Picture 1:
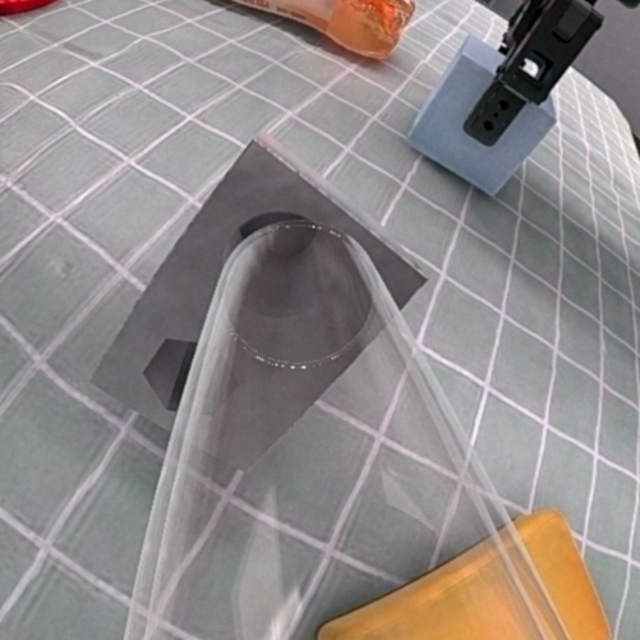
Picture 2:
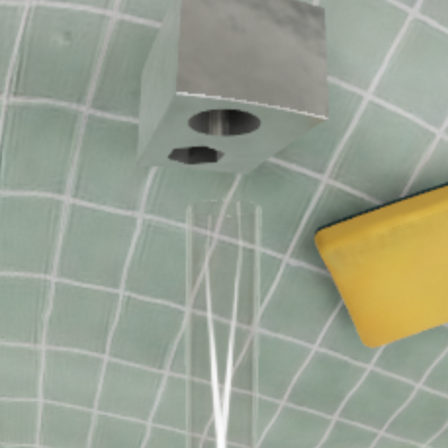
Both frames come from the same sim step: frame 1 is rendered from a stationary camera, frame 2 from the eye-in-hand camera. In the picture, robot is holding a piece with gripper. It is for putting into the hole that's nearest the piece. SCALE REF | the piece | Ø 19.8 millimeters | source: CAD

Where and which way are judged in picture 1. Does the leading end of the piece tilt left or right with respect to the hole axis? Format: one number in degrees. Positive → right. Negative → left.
+1
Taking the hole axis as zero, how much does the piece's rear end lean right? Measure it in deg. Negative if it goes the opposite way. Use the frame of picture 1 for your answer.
-1
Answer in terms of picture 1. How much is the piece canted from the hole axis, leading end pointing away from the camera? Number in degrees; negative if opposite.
-1
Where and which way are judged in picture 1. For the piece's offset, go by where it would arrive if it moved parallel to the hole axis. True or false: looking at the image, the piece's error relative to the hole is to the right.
True
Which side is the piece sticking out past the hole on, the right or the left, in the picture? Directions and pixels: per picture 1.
right
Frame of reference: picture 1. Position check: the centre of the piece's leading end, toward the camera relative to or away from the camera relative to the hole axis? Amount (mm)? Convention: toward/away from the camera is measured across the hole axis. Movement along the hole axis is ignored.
Toward, 6 mm
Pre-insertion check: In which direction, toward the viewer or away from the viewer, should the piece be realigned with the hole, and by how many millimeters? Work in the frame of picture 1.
Away from the viewer, 6 mm
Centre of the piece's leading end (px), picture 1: (298, 298)
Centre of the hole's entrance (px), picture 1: (278, 266)
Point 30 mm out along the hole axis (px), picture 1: (280, 345)
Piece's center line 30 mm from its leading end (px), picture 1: (317, 479)
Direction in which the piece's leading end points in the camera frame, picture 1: [-0.11, -0.37, 0.92]
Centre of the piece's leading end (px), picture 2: (224, 207)
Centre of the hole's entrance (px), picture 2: (224, 123)
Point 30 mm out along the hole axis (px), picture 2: (222, 217)
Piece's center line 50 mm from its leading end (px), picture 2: (221, 387)
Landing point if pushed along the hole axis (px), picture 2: (225, 115)
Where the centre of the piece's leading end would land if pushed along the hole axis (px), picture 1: (291, 237)
